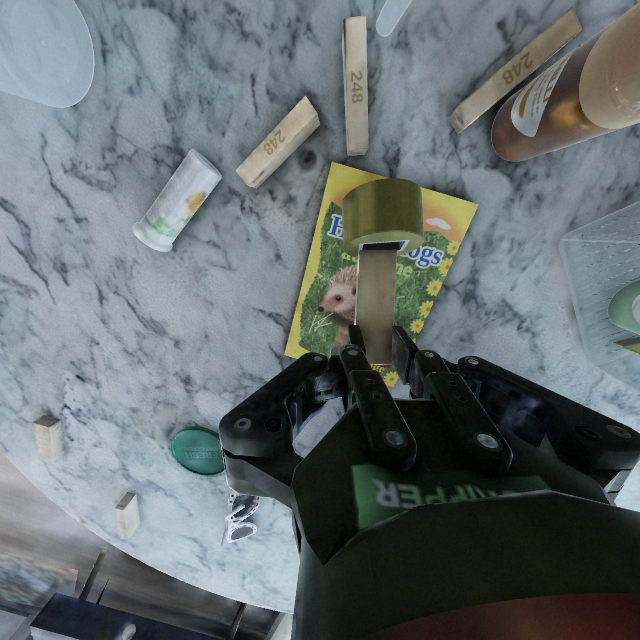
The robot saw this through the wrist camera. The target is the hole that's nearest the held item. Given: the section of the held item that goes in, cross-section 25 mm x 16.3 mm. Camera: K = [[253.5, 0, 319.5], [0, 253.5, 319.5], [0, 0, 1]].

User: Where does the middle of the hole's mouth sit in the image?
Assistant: [382, 247]

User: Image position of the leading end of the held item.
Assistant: [376, 253]

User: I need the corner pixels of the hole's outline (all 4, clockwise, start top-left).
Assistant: [363, 243], [405, 241], [399, 250], [361, 252]

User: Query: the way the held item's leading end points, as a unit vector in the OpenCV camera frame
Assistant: [0.03, -1.00, 0.05]

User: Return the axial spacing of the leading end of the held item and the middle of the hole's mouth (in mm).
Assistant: 1.4

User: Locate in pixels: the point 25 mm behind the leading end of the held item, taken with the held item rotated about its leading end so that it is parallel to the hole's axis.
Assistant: [377, 288]

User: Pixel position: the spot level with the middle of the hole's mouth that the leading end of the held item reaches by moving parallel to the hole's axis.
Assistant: [376, 250]

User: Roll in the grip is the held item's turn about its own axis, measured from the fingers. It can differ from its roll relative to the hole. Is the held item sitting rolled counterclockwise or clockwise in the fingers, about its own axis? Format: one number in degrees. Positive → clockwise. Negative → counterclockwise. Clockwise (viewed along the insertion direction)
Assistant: -3

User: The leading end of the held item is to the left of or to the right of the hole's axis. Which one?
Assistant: Left

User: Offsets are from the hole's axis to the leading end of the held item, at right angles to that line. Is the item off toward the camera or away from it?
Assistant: away

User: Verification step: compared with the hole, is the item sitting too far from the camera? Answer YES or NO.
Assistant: YES

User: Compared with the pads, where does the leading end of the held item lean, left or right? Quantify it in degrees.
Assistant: 0 degrees
